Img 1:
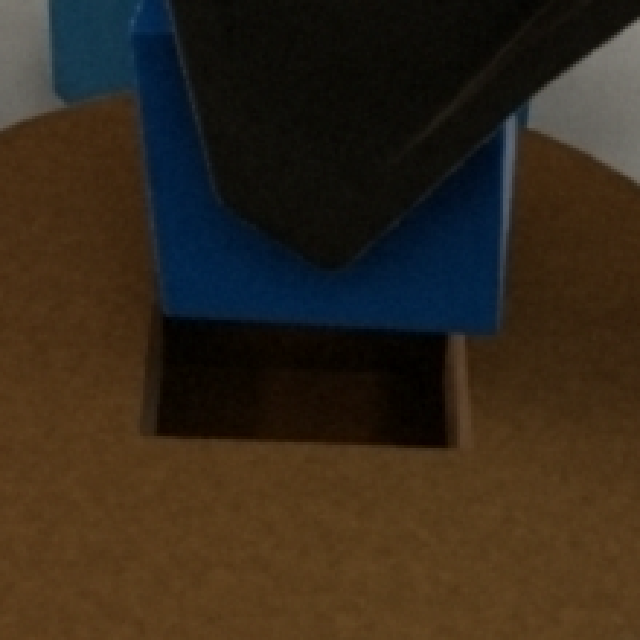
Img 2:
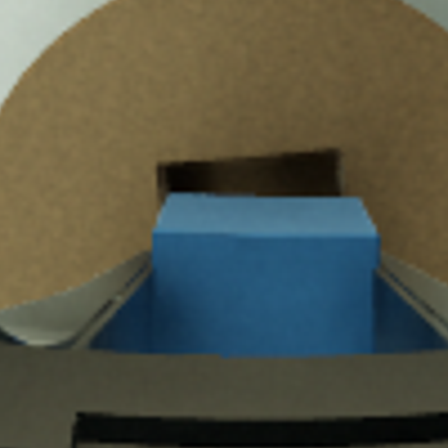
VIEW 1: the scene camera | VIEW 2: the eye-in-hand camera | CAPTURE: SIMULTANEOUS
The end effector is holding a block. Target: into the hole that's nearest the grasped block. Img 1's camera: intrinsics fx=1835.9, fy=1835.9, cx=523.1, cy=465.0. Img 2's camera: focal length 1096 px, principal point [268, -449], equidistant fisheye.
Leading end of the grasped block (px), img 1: [349, 231]
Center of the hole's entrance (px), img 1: [309, 337]
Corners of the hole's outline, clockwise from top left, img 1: [160, 235], [457, 251], [473, 449], [137, 436]
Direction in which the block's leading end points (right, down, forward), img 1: [-0.04, 0.73, 0.68]
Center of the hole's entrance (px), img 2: [257, 242]
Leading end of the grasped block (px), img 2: [261, 284]
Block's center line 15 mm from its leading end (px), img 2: [262, 310]
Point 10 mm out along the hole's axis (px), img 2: [257, 260]
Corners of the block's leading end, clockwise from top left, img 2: [168, 192], [360, 196], [354, 368], [164, 364]
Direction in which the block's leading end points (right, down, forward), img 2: [-0.02, 0.39, 0.92]
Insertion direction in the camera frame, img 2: [-0.02, 0.31, 0.95]
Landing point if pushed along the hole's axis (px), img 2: [260, 259]
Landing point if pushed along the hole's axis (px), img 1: [342, 336]
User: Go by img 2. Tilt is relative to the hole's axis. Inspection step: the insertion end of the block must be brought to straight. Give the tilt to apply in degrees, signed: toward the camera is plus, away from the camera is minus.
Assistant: 5°
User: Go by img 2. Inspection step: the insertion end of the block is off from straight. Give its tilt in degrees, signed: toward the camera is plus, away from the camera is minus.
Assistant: -5°
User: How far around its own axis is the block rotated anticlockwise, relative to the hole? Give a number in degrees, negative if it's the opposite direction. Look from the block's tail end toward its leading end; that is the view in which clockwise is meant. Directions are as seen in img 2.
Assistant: -7
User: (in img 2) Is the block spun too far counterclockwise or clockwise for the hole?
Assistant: Clockwise
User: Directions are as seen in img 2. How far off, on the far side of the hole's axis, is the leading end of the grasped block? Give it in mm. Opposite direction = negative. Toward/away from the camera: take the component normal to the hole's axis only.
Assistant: 3.2
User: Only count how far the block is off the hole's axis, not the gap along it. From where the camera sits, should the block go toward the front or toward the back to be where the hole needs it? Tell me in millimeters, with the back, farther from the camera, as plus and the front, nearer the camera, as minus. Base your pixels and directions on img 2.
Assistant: -3.2 mm
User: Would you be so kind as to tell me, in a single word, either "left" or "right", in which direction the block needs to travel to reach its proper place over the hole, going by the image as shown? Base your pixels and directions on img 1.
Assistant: left
